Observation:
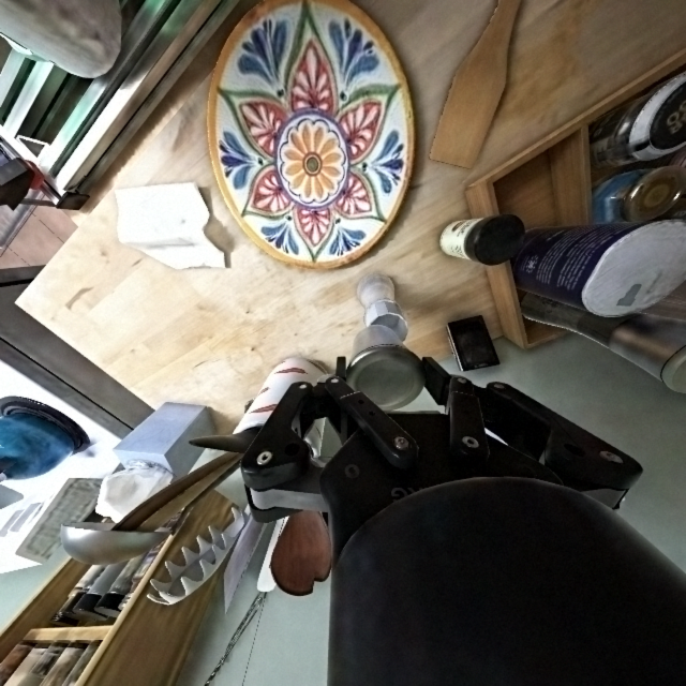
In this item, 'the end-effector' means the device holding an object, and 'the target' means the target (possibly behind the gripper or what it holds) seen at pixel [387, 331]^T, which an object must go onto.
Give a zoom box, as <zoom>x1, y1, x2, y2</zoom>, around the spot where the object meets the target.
<zoom>310, 280, 420, 390</zoom>
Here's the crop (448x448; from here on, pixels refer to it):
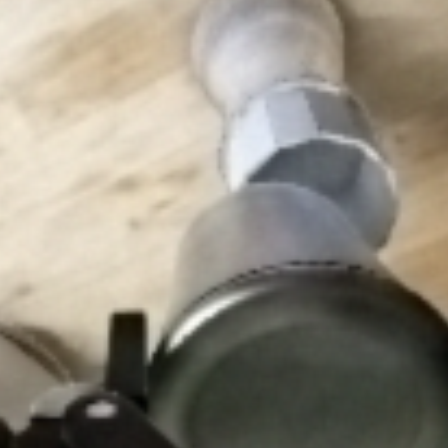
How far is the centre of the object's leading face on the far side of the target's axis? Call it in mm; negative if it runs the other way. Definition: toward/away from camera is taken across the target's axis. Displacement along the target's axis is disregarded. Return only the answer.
10
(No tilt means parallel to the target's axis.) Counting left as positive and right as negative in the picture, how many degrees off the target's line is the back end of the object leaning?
-2°
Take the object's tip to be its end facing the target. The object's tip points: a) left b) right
a
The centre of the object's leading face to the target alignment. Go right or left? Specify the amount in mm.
Right, 16 mm
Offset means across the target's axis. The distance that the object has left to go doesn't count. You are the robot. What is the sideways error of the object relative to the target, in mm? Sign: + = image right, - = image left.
-16 mm
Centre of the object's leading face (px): (265, 265)
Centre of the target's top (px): (316, 210)
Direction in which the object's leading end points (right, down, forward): [0.02, -0.48, 0.88]
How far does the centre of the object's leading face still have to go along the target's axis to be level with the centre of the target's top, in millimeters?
Unclear from this far: roughly 0 to 13 mm. A closer look would settle it.
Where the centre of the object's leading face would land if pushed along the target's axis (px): (264, 257)
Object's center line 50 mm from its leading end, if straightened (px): (284, 381)
